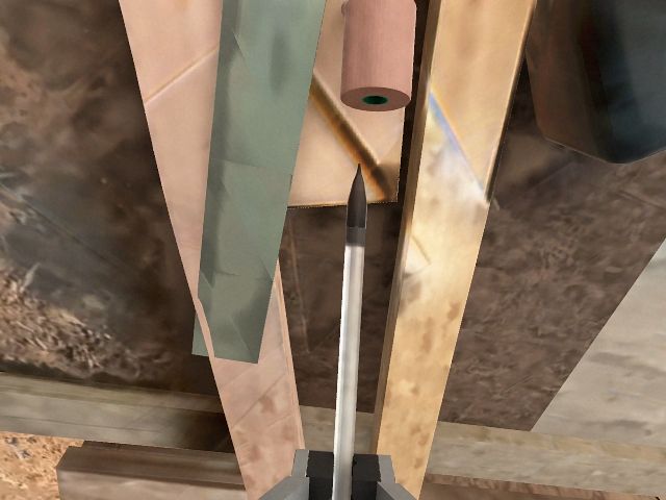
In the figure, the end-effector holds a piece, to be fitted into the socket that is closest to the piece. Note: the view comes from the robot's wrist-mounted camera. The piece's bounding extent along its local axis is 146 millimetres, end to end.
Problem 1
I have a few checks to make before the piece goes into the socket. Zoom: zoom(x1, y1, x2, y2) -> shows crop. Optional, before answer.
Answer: zoom(260, 40, 490, 270)
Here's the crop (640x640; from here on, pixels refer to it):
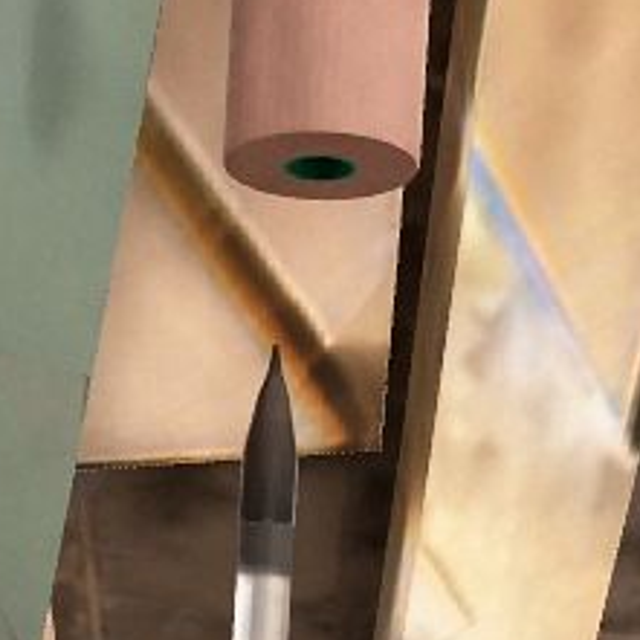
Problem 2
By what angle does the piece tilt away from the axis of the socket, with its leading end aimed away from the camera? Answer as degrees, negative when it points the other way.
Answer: 3
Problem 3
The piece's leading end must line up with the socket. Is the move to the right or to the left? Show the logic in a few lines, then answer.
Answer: Leading end at (276, 345), socket at (320, 168)
Gap along the axis ≈ 23.3 mm
Pushed straight in, it lands at (286, 176)
Its miss has a component of 33.4 px to the left
Scale that way ≈ 7.36 px/mm
Offset = 33.4 / 7.36 = 4.5 mm
Answer: right
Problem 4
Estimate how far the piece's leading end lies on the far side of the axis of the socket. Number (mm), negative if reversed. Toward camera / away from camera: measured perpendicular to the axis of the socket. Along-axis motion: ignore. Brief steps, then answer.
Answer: Leading end at (276, 345), socket at (320, 168)
Gap along the axis ≈ 23.3 mm
Pushed straight in, it lands at (286, 176)
Its miss has a component of 8.7 px further from the camera
Scale that way ≈ 2.57 px/mm
Offset = 8.7 / 2.57 = 3.4 mm
Answer: 3.4
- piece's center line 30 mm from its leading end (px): (264, 561)
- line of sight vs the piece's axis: 75°
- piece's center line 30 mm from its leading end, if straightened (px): (263, 562)
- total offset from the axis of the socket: 5.7 mm
